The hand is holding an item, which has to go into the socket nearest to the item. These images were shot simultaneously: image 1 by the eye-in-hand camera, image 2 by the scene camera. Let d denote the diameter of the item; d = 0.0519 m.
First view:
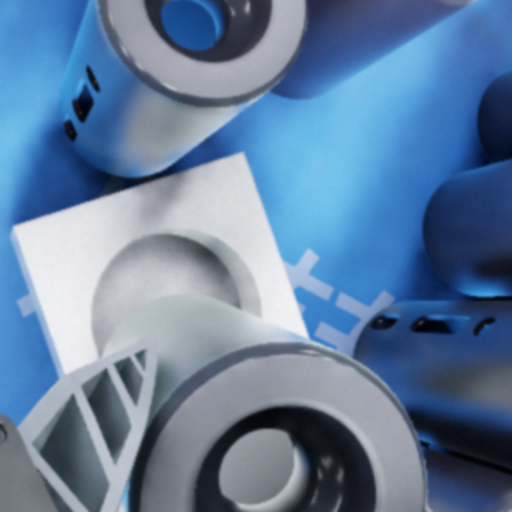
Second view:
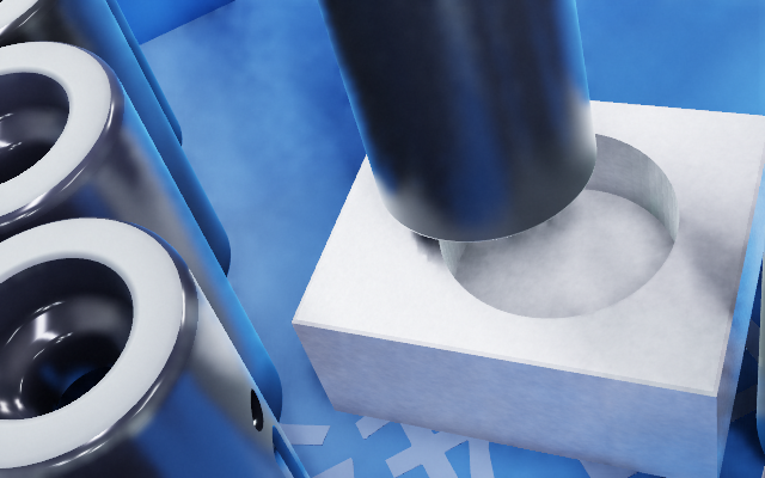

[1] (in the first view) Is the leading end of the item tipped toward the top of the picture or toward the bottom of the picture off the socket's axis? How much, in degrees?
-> 5° up

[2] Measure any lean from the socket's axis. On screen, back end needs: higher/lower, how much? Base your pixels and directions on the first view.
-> Higher, 5°

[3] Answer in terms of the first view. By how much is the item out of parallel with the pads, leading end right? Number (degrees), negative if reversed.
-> -1

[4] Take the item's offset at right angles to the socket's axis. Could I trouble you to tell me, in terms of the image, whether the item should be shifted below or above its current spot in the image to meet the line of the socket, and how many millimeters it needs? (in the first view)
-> Above, 19.0 mm

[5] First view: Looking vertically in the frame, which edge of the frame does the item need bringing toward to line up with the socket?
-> The top edge

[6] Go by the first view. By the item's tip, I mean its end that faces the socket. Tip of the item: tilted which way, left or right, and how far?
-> 5° to the right
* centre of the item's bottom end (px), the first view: [184, 379]
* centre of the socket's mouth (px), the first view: [178, 315]
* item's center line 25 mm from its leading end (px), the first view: [198, 395]
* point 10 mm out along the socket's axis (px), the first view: [186, 316]
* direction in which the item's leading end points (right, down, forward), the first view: [-0.19, 0.01, 0.98]
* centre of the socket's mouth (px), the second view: [556, 219]
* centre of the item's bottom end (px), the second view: [486, 165]
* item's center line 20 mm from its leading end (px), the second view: [470, 99]
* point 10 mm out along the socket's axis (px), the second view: [551, 191]
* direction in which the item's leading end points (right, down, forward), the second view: [0.23, 0.70, 0.68]
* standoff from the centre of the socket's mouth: 8.4 mm
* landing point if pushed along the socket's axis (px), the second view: [491, 188]
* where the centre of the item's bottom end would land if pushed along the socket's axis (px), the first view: [177, 376]

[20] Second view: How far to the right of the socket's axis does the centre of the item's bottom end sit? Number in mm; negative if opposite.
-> -13.5

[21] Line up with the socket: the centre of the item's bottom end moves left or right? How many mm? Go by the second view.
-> 13.5 mm right
